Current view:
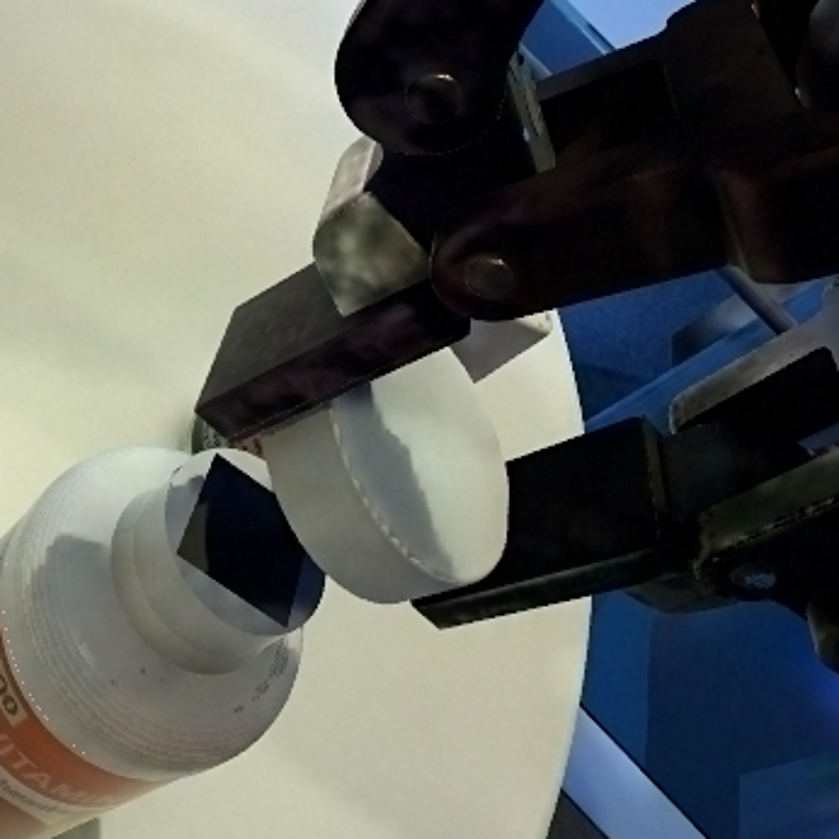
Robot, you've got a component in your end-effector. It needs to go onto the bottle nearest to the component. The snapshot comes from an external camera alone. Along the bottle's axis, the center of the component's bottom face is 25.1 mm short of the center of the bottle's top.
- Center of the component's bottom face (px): (359, 460)
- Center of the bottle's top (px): (249, 536)
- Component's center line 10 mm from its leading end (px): (415, 438)
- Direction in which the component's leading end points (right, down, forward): [-0.70, 0.41, 0.58]
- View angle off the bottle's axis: 44°
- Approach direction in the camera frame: [-0.59, 0.56, 0.58]
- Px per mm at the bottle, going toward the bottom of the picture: 6.5
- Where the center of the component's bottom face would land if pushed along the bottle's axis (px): (256, 532)
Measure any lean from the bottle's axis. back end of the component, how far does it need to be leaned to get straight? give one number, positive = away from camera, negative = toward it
-2°
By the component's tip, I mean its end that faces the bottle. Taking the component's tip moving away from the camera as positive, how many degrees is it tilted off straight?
-2°
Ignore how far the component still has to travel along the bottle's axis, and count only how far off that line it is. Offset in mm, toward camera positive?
-2 mm
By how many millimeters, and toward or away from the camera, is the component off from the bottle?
2 mm away from the camera.
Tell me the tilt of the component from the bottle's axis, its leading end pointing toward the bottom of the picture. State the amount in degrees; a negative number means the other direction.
-11
